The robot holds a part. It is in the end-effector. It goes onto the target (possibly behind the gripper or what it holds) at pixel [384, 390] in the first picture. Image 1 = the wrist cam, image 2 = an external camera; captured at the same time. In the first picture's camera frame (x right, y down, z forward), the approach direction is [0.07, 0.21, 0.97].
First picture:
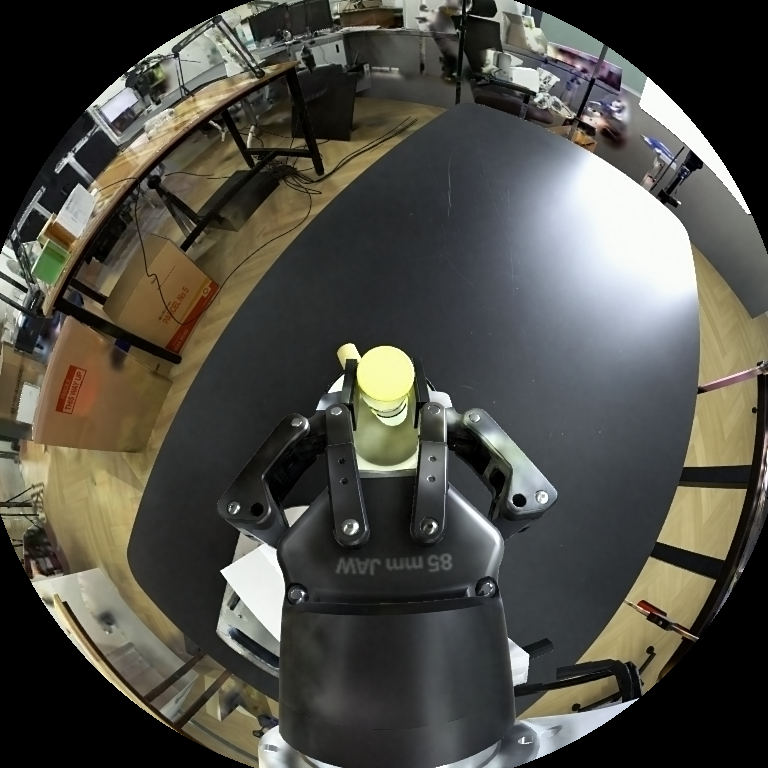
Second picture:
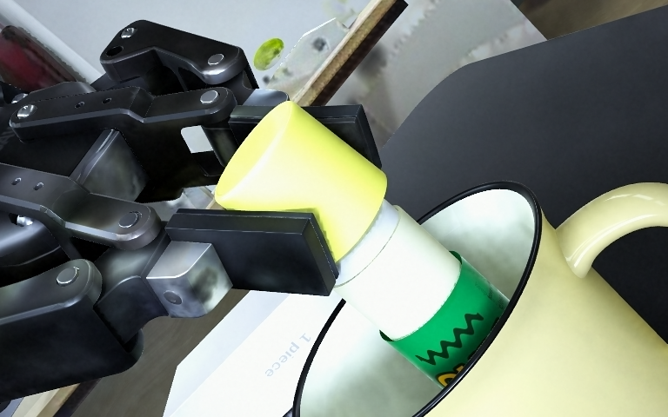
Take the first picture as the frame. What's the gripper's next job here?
Swing the part's tail end 6° to the left, pivoting on its leading end. Move the part 2.6 mm toward the bottom of the picture. Then slide it straight on.
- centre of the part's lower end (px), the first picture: [383, 385]
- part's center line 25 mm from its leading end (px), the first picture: [385, 375]
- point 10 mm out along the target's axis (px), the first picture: [383, 387]
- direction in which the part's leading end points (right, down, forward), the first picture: [-0.04, 0.23, 0.97]
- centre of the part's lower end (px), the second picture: [345, 220]
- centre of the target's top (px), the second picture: [349, 233]
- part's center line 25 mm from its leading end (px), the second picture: [267, 161]
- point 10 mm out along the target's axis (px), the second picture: [319, 208]
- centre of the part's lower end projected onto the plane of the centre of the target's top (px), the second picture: [355, 228]
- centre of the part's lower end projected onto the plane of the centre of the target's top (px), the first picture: [384, 386]
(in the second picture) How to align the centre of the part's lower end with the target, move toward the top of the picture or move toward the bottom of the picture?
down
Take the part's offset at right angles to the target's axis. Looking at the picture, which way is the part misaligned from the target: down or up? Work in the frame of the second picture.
Up
